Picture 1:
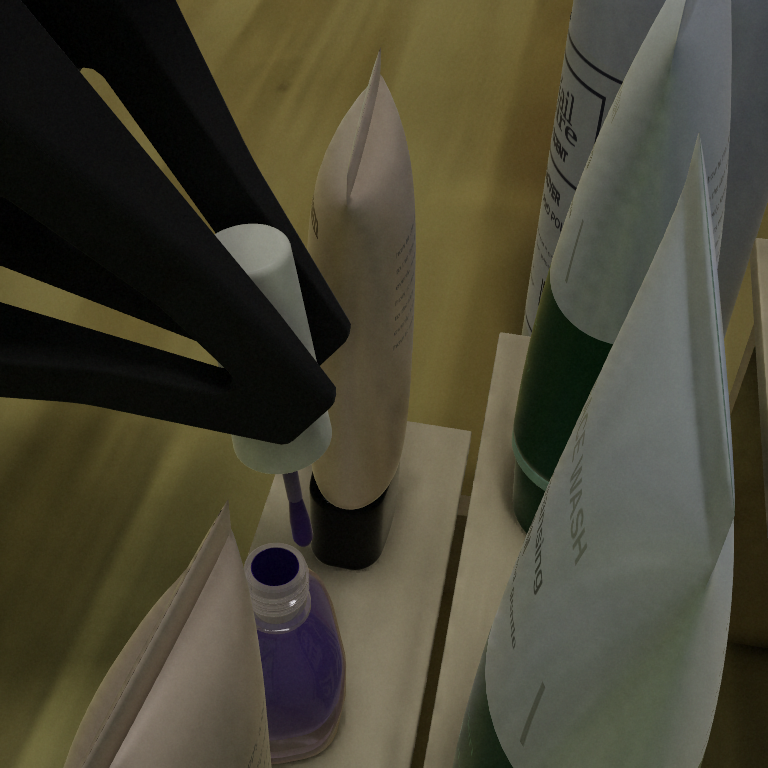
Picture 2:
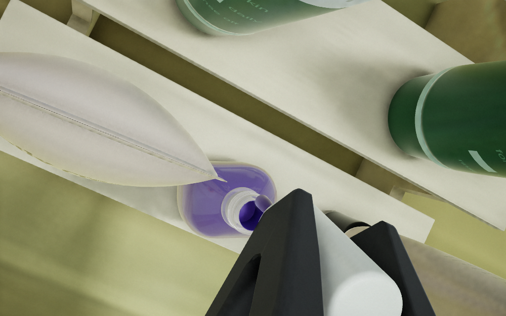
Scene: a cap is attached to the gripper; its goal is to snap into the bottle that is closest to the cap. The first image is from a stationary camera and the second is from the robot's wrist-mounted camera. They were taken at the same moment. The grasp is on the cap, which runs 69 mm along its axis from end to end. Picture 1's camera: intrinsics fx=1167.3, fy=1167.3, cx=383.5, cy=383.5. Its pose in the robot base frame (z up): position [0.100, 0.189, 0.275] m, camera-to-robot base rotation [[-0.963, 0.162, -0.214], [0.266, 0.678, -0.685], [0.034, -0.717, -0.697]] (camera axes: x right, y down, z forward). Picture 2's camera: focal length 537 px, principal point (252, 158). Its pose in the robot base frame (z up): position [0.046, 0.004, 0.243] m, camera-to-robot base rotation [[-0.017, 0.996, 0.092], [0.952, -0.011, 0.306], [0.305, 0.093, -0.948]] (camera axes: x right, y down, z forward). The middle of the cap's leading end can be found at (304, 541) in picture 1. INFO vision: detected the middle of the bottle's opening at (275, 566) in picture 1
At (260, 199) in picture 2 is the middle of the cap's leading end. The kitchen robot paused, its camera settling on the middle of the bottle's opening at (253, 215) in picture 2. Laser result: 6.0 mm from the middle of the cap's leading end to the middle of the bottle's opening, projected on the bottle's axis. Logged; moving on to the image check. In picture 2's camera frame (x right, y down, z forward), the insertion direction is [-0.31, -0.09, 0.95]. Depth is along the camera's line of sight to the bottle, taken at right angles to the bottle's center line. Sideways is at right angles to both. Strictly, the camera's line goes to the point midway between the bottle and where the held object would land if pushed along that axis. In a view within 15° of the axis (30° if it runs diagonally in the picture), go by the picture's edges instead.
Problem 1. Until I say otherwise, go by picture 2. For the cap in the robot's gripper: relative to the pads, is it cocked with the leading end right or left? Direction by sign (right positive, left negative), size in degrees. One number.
-1

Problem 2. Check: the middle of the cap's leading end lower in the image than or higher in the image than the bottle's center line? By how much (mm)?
higher, 5.0 mm

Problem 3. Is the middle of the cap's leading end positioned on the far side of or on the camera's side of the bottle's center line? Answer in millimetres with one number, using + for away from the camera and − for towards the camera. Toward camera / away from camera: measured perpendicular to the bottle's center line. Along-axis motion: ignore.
-3.0
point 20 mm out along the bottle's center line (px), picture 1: (271, 498)
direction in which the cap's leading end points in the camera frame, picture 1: [0.09, 0.73, 0.67]
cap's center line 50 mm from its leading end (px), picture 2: (325, 268)
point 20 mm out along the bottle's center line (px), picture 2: (277, 230)
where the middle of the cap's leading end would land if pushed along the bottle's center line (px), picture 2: (254, 196)
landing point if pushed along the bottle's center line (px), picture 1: (304, 560)
